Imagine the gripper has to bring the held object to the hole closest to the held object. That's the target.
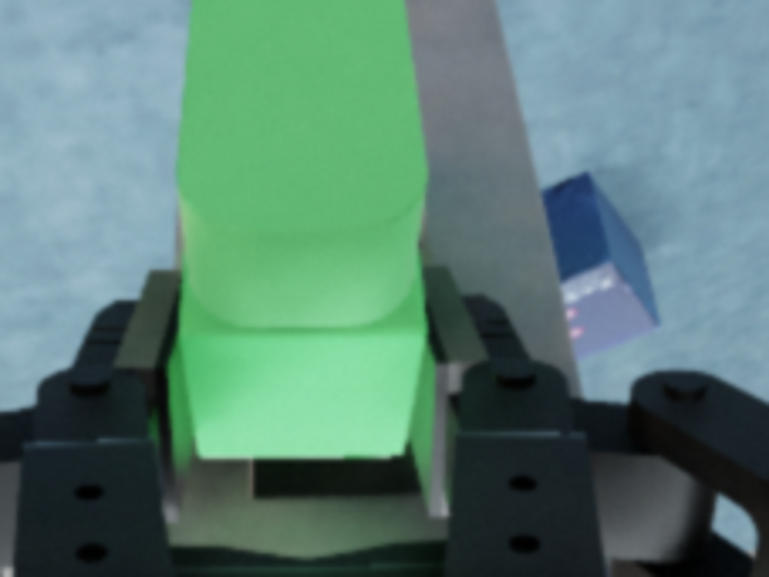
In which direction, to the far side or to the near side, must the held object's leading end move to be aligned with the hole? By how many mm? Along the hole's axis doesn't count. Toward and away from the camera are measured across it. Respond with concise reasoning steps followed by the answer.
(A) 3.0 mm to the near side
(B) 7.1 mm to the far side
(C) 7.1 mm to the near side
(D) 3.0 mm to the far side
Leading end at (298, 291), hole at (345, 323)
Gap along the axis ≈ 4.8 mm
Pushed straight in, it lands at (298, 306)
Its miss has a component of 14.9 px to the far side
Scale that way ≈ 4.93 px/mm
Offset = 14.9 / 4.93 = 3.0 mm
So: A

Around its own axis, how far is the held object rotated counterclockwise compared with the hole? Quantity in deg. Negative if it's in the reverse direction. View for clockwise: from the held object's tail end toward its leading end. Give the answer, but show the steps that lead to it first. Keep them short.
Across its leading end, its midline runs from (205, 291) to (392, 290)
Matched to the hole, that would run from (205, 292) to (391, 289)
So it's rolled about 1° clockwise
So: -1

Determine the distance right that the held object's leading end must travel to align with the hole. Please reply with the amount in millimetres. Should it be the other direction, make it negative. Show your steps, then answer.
Leading end at (298, 291), hole at (345, 323)
Gap along the axis ≈ 4.8 mm
Pushed straight in, it lands at (298, 306)
Its miss has a component of 47.3 px left
Scale that way ≈ 5.87 px/mm
Offset = 47.3 / 5.87 = 8.1 mm
So: 8.1

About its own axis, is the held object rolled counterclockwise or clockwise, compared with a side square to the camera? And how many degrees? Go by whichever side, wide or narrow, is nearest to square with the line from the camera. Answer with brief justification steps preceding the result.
Across its leading end, its midline runs from (205, 291) to (392, 290)
Square to the camera, that would run from (205, 288) to (392, 292)
So it's rolled about 2° counterclockwise
So: 2 degrees counterclockwise

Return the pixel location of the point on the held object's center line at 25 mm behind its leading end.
(300, 197)

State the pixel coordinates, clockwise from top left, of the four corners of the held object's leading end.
(212, 152), (379, 152), (406, 458), (197, 460)

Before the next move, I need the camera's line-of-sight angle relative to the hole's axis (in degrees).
31

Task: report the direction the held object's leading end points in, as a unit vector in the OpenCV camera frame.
[-0.02, 0.74, 0.67]

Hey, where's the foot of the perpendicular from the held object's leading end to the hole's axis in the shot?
(346, 308)

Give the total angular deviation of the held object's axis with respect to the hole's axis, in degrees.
1
